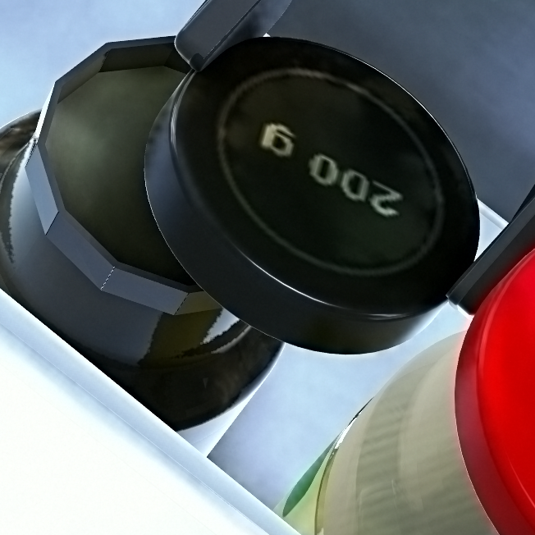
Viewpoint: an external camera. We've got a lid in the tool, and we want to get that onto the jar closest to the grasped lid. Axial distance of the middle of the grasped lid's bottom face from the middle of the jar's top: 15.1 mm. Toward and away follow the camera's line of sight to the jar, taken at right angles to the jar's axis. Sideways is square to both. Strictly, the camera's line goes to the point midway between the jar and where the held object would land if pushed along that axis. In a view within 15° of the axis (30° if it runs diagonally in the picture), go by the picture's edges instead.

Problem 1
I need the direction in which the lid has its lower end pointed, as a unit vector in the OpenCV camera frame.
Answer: [-0.45, 0.56, 0.69]

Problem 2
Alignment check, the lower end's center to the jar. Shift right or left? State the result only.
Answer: left

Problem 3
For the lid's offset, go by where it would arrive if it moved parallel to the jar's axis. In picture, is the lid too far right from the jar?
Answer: Yes

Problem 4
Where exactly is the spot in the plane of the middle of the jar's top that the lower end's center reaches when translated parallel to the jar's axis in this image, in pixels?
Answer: (272, 250)

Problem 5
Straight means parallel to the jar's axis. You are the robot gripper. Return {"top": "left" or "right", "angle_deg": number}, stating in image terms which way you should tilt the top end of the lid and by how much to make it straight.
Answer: {"top": "left", "angle_deg": 2.4}

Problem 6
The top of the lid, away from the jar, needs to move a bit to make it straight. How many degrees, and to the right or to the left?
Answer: 2.4° to the left

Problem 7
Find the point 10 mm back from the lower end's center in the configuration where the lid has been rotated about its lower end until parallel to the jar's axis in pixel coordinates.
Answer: (320, 181)

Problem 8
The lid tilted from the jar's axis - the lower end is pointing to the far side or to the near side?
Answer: near side

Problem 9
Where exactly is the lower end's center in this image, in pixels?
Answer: (301, 209)

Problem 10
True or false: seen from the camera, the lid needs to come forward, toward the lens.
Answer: False

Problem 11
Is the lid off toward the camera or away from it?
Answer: toward

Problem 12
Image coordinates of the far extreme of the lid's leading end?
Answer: (361, 110)

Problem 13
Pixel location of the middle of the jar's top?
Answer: (182, 161)

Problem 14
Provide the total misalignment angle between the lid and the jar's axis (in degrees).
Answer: 9.9 deg
